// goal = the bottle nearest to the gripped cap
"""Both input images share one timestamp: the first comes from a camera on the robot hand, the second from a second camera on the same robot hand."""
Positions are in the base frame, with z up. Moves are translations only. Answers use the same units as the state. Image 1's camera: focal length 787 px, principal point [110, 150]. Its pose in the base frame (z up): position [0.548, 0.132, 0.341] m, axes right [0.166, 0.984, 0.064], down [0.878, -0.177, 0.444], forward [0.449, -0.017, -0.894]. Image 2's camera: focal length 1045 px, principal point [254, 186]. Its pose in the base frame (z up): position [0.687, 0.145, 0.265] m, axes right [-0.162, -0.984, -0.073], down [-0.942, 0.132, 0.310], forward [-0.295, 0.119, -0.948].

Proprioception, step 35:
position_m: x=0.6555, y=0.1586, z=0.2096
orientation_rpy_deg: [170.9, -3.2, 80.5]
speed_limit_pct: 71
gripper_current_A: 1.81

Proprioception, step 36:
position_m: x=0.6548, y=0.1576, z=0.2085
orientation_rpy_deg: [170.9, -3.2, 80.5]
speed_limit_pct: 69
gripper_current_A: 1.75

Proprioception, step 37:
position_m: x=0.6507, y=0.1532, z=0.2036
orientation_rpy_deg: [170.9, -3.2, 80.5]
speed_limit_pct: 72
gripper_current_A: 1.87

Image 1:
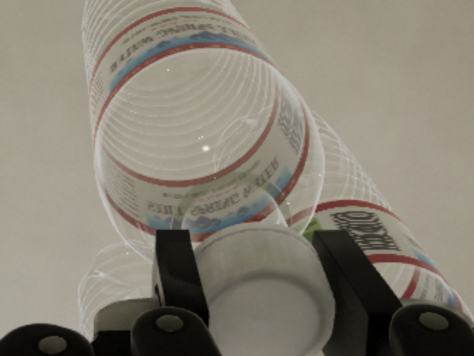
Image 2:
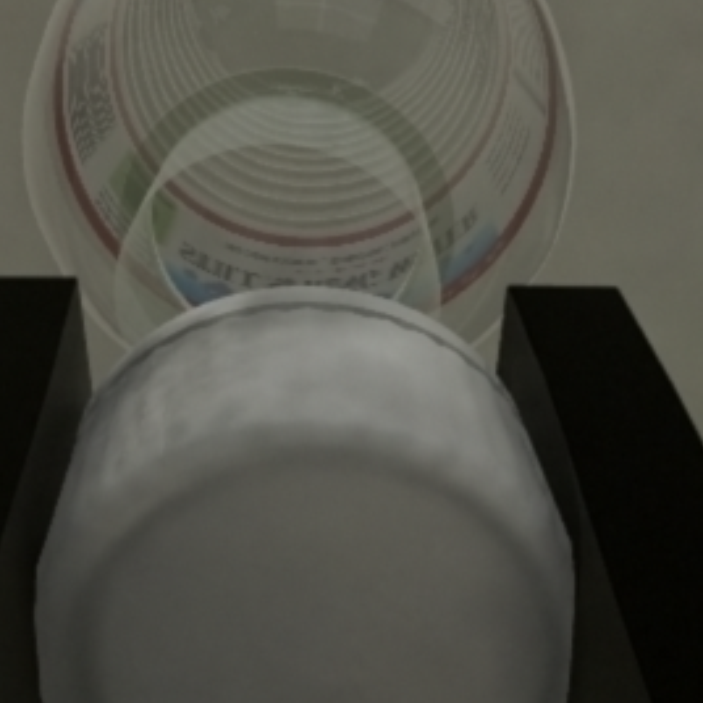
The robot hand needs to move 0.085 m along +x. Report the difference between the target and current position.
x=0.0850, y=0.0000, z=0.0000
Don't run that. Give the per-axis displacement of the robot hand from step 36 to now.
x=-0.0041, y=-0.0044, z=-0.0049
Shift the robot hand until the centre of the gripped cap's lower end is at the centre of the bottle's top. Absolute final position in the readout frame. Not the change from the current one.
x=0.6569, y=0.1545, z=0.1746
